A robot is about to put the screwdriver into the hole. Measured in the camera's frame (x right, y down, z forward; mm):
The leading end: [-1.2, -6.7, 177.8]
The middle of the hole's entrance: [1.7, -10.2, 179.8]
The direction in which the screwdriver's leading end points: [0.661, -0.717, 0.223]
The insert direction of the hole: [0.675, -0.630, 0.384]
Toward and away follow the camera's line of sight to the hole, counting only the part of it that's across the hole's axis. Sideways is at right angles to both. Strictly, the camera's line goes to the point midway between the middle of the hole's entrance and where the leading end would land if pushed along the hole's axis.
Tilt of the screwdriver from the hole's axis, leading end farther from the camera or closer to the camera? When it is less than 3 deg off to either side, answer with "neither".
closer
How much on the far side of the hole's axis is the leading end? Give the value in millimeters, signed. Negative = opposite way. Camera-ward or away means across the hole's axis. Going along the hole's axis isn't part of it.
-0.1
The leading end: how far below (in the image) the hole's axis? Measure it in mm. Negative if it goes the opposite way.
0.5
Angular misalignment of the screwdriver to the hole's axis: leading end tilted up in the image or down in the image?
up
